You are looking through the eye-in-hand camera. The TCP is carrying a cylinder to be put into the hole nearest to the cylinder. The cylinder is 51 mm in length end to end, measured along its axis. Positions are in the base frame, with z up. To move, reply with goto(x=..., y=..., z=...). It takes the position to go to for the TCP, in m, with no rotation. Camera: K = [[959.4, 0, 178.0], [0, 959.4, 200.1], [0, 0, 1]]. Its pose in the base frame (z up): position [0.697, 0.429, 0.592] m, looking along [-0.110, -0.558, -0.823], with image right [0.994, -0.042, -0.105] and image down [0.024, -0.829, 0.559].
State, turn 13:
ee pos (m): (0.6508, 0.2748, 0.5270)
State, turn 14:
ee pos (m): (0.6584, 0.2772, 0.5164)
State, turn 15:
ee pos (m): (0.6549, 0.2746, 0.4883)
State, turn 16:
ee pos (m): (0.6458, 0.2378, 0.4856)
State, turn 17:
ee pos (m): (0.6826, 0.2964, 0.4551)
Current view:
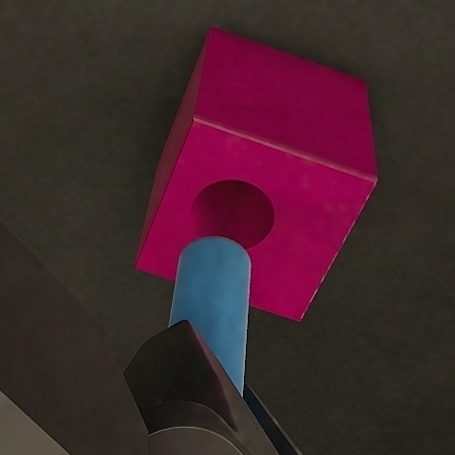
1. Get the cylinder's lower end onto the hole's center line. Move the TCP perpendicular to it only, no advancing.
goto(x=0.6850, y=0.2936, z=0.4551)
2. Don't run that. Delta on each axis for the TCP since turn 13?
(0.0318, 0.0216, -0.0719)
